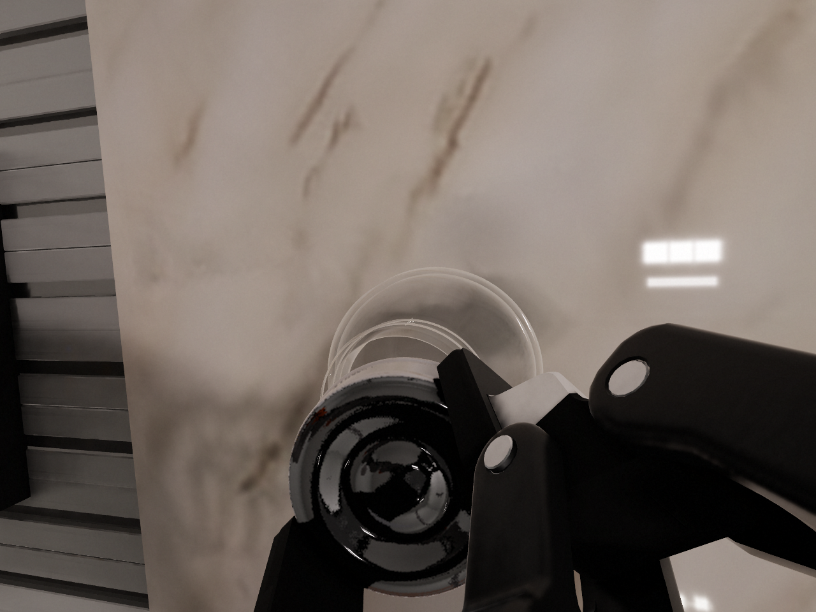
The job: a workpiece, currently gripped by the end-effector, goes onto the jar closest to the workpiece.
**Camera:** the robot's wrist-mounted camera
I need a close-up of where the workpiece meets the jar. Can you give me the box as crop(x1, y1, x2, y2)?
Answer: crop(250, 192, 670, 612)
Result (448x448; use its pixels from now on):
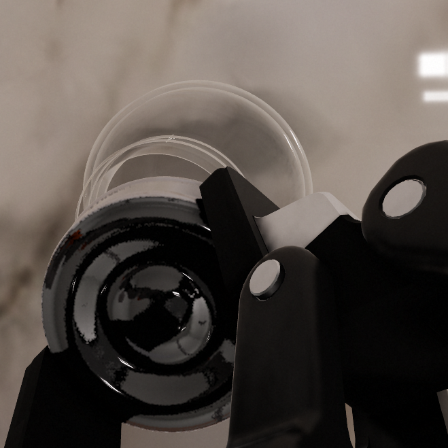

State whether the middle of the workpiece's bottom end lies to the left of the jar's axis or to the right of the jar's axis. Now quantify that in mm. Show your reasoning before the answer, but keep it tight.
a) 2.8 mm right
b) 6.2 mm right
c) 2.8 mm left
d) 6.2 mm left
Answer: Leading end at (168, 289), jar at (158, 237)
Gap along the axis ≈ 13.9 mm
Pushed straight on, it lands at (182, 266)
Its miss has a component of 23.8 px to the right
Scale that way ≈ 3.83 px/mm
Offset = 23.8 / 3.83 = 6.2 mm
Answer: b

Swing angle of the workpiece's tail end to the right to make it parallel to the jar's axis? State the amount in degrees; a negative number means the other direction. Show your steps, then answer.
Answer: Leading end at (168, 289)
10 mm back along its center line: (162, 309)
If it were straight, that would be at (156, 308)
The difference has a component of 5.2 px to the right
At about 4.64 px/mm, that's 5.2 / 4.64 = 1.1 mm
Its tail end leans asin(1.1 / 10) = 6° that way, so its leading end points to the left
Answer: -6

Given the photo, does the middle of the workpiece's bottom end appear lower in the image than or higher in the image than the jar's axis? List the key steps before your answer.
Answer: Leading end at (168, 289), jar at (158, 237)
Gap along the axis ≈ 13.9 mm
Pushed straight on, it lands at (182, 266)
Its miss has a component of 27.2 px toward the bottom of the picture
Scale that way ≈ 3.81 px/mm
Offset = 27.2 / 3.81 = 7.1 mm
Answer: Lower

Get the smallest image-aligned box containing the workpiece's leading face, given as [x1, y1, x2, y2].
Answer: [57, 175, 286, 397]

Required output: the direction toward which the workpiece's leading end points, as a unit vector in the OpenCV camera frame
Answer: [0.14, -0.11, 0.98]
